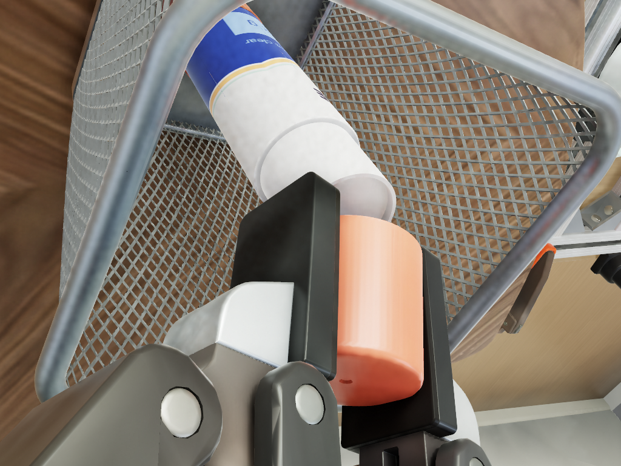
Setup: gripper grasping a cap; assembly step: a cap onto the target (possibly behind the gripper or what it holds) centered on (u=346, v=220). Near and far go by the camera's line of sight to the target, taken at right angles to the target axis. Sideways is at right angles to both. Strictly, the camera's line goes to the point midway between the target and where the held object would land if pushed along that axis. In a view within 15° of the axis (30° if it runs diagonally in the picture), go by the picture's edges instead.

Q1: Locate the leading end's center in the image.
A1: [352, 254]
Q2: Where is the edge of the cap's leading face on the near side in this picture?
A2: [326, 216]
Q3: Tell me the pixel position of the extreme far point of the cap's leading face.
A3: [375, 286]
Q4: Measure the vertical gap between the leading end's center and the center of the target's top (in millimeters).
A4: 7.6 mm
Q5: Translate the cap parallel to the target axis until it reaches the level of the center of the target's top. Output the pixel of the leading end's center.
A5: [336, 229]
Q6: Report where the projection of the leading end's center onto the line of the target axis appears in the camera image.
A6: [363, 244]
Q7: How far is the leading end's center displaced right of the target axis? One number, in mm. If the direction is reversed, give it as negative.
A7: -2.8
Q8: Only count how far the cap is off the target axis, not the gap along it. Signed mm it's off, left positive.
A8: 2.8 mm
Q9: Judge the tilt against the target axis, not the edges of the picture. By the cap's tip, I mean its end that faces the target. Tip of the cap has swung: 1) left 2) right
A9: 2
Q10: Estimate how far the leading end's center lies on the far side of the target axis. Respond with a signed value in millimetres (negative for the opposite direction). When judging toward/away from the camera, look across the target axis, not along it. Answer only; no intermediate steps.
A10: 0.5
